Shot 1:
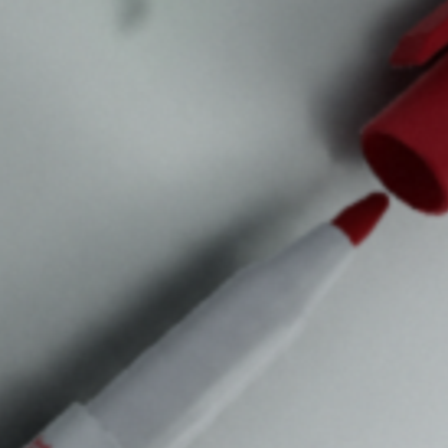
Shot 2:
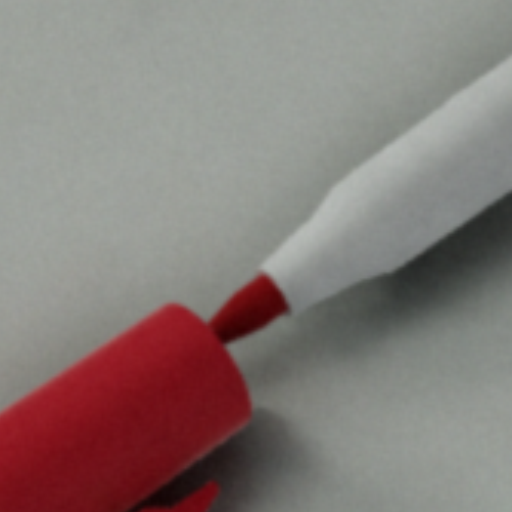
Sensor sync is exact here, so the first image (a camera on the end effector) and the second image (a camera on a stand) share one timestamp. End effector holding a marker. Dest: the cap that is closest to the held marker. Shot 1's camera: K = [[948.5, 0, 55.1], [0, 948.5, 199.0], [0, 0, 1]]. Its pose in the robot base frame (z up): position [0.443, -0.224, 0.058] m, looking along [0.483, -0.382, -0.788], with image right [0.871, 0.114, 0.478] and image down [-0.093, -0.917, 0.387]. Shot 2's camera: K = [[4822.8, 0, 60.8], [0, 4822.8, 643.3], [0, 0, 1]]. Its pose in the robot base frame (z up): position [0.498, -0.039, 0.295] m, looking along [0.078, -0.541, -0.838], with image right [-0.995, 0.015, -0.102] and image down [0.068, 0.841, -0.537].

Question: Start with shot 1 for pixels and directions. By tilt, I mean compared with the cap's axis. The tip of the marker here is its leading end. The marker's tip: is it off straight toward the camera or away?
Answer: Away, by 2°.

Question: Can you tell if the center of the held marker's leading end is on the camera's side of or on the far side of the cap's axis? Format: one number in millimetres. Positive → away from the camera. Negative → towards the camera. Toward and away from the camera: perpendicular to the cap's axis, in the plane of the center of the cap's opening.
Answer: 2.8

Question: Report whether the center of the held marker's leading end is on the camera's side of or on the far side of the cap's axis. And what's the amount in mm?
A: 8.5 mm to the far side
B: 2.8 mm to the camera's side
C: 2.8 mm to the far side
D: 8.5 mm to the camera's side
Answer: C

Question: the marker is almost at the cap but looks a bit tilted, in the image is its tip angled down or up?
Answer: its tip is angled up.

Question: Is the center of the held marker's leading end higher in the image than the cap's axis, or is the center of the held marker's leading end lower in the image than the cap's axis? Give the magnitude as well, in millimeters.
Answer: Lower, 0.6 mm

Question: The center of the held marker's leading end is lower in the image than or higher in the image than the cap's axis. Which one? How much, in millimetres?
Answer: Lower, 0.6 mm
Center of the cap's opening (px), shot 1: (402, 172)
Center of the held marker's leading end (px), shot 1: (385, 194)
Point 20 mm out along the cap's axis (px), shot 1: (243, 308)
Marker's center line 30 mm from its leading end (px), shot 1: (156, 406)
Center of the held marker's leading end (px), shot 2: (204, 341)
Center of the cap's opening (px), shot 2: (208, 362)
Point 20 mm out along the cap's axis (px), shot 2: (414, 220)
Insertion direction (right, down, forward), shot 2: [-0.79, 0.55, -0.27]
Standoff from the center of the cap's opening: 1.5 mm
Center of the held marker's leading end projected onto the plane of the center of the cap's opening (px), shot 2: (189, 352)
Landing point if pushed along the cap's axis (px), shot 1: (397, 185)
